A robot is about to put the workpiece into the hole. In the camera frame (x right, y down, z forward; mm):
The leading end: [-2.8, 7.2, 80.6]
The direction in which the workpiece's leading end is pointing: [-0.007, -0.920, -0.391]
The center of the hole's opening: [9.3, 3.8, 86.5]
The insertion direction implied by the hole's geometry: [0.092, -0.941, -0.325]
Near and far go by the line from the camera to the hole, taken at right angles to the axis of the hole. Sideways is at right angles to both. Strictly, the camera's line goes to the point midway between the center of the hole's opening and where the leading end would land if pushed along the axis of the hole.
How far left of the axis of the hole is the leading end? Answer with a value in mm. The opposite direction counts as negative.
11.3
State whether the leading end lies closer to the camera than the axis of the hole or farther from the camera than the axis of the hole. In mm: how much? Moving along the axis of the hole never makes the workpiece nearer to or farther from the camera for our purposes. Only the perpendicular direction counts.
Closer, 7.6 mm
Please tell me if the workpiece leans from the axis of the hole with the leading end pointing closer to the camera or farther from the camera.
Closer
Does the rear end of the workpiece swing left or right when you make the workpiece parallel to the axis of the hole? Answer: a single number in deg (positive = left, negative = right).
5
